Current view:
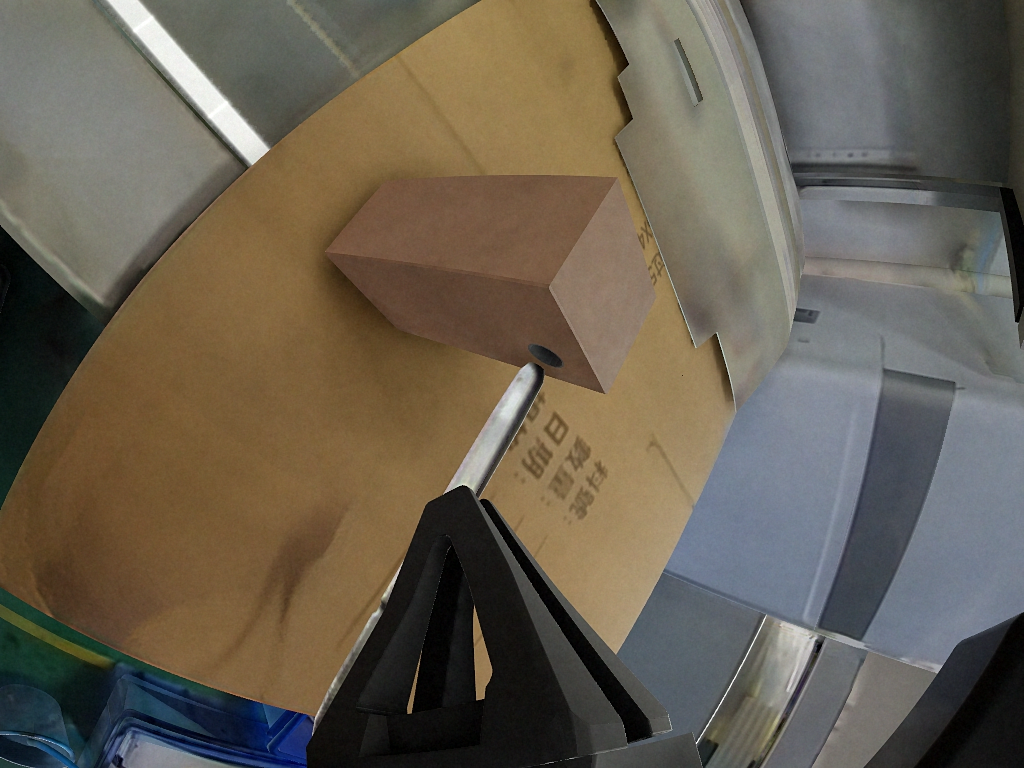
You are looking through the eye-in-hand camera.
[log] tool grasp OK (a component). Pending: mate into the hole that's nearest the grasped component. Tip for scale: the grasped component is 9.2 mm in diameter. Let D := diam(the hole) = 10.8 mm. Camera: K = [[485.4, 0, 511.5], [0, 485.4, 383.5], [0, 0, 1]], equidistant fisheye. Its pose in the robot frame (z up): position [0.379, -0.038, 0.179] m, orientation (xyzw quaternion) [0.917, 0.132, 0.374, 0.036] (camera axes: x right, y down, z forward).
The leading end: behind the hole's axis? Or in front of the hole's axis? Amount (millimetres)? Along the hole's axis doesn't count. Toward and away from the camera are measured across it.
behind, 7.4 mm
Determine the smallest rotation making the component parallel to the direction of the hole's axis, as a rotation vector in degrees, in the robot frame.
[1, 0, 1]
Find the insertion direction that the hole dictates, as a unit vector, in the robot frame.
[0.36, 0.93, 0.00]
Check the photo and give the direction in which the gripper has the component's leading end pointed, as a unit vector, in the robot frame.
[0.37, 0.93, -0.02]
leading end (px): (537, 366)
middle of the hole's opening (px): (545, 356)
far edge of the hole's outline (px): (542, 361)
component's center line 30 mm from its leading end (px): (488, 450)
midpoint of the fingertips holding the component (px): (458, 501)
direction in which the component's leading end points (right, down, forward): [0.49, -0.82, 0.30]
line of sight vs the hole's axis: 69°
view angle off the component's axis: 69°
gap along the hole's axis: 1.5 mm
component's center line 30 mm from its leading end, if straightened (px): (487, 450)
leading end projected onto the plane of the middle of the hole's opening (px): (539, 362)
